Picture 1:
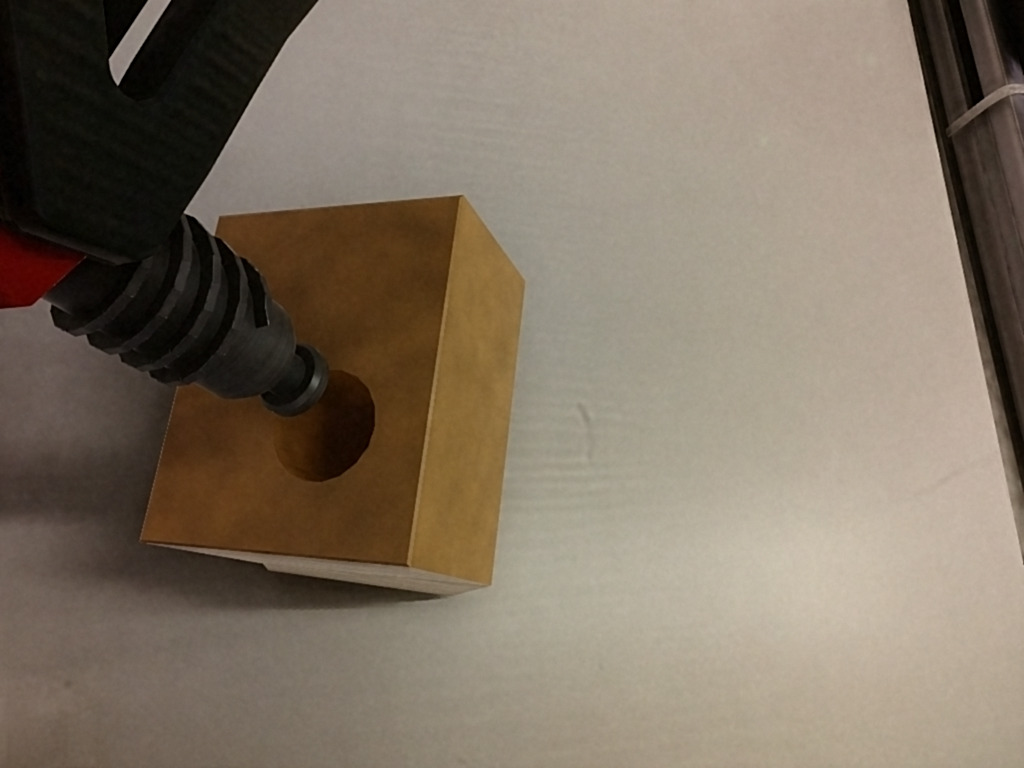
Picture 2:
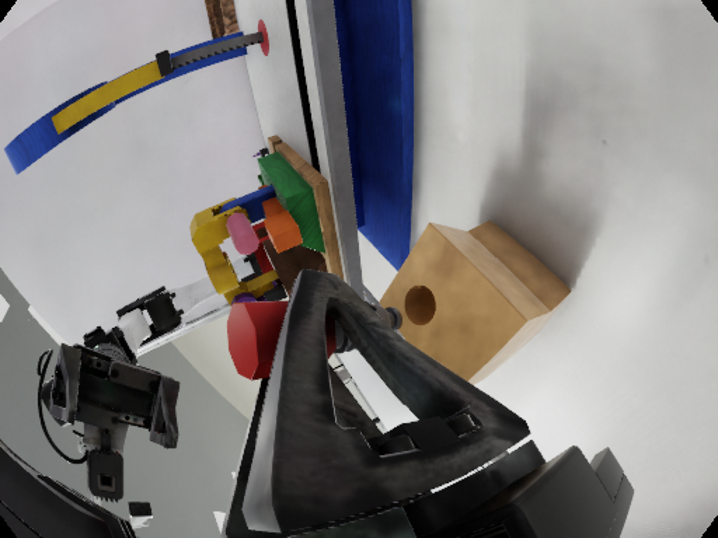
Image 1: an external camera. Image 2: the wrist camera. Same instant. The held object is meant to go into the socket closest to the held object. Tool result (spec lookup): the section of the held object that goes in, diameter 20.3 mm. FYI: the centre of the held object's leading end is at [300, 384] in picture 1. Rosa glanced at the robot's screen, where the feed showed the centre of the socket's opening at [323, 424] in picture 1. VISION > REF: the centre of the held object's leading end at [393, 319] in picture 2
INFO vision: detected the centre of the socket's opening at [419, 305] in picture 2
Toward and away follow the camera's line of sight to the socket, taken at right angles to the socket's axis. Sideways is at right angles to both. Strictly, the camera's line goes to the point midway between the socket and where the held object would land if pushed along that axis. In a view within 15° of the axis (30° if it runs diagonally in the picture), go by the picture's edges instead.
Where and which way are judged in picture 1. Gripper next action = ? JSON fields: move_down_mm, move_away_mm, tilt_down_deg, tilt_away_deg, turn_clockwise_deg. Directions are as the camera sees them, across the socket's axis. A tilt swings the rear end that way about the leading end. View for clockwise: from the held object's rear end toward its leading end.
{"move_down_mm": 4.3, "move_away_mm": 4.6, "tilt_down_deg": 3, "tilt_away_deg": -6, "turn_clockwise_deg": 0}

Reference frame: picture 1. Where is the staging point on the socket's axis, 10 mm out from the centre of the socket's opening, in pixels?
[291, 409]

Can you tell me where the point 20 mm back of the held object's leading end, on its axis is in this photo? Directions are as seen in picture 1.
[213, 326]

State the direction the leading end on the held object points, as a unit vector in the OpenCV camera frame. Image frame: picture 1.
[0.37, 0.40, 0.84]

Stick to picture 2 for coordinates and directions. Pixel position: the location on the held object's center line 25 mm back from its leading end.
[356, 325]

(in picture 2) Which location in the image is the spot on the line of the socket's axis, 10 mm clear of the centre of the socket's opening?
[406, 306]

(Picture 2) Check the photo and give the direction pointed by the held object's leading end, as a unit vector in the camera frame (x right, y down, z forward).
[0.70, 0.02, 0.71]

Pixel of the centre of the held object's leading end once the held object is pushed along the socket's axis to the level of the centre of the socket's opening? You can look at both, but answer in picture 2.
[416, 316]

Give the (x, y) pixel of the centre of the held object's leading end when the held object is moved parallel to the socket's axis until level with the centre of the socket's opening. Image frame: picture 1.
[353, 413]
